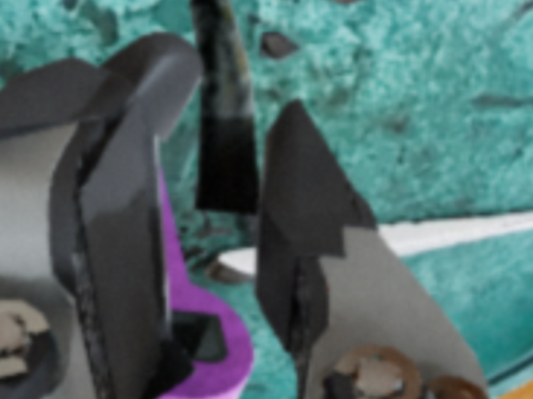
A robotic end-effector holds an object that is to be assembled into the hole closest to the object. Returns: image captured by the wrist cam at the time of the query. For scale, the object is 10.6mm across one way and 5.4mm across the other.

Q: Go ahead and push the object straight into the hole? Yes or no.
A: No. Swing the object's rear end 18 degrees right and 11 degrees away from the camera, pivoting on its leading end. Twist it 16 degrees counterclockwise, as seen from its rear end. Then slide it straight in.

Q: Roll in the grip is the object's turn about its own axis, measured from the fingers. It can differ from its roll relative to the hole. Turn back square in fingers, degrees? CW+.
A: -6°

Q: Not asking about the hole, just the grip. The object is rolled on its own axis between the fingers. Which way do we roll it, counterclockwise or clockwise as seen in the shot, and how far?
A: Counterclockwise, 6°

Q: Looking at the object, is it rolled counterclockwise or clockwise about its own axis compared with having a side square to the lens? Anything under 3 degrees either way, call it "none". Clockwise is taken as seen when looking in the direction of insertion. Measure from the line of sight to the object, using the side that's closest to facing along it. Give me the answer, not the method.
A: clockwise

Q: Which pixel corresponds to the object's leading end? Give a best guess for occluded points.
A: (227, 206)

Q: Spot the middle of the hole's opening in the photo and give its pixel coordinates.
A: (175, 334)

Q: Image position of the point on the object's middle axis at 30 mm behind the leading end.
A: (217, 47)

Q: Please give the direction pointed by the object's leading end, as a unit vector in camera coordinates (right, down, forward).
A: [0.02, 0.82, 0.57]

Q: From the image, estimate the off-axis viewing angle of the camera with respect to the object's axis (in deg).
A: 47 degrees

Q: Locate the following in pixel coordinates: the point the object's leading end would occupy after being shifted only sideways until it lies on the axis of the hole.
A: (226, 207)

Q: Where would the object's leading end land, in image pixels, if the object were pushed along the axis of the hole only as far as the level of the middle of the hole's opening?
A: (176, 332)
